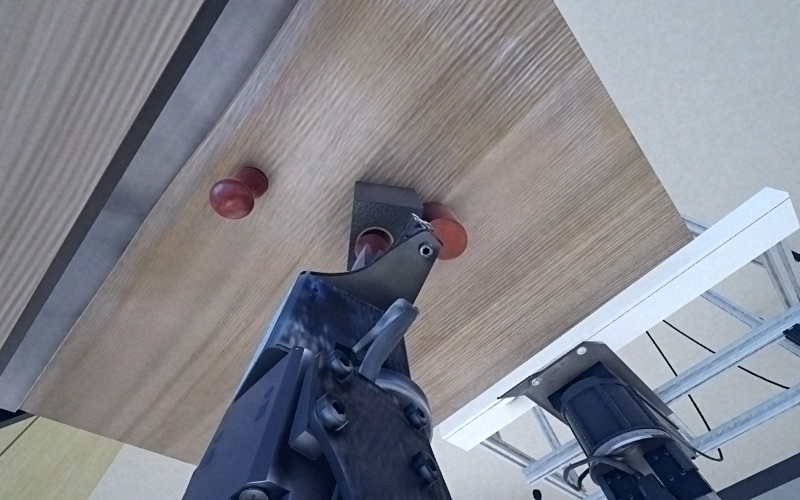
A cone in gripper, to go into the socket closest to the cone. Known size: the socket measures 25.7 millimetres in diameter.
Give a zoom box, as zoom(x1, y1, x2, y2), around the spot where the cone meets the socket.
zoom(330, 200, 430, 300)
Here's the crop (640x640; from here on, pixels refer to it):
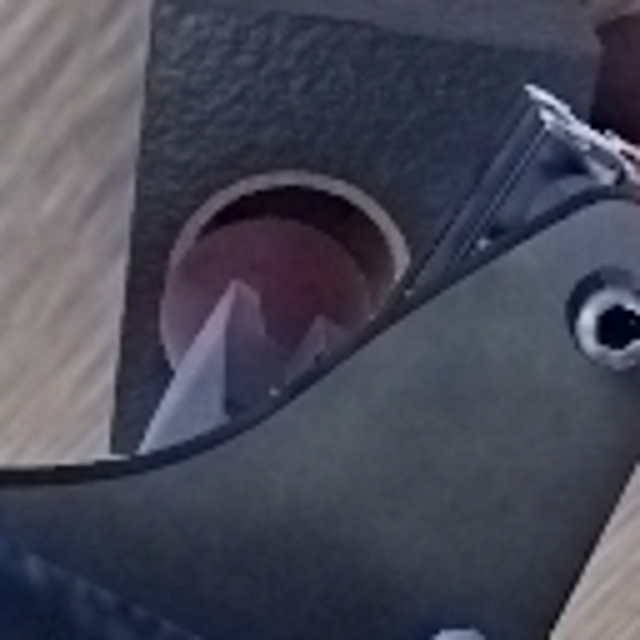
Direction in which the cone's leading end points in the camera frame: [-0.11, -0.33, 0.94]
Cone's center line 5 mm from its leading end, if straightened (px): [267, 337]

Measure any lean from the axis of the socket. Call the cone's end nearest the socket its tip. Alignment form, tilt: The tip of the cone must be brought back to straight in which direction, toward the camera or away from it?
The tip must be brought back 8° toward the camera.

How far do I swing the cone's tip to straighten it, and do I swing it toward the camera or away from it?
8°, toward the camera

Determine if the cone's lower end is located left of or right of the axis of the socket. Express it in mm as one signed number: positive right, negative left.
-3

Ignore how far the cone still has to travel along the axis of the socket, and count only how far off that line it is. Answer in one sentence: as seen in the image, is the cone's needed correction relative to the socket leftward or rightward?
Its needed correction is rightward.

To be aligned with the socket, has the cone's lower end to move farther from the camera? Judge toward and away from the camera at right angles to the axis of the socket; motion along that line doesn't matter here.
No

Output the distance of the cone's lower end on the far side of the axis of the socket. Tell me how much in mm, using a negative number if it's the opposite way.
2
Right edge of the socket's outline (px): [397, 278]
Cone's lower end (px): [266, 317]
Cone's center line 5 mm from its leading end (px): [268, 332]
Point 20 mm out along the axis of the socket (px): [296, 365]
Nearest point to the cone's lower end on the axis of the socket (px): [291, 300]
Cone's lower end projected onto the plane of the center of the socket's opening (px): [266, 300]
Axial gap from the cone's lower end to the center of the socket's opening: 4 mm
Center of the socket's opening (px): [290, 284]
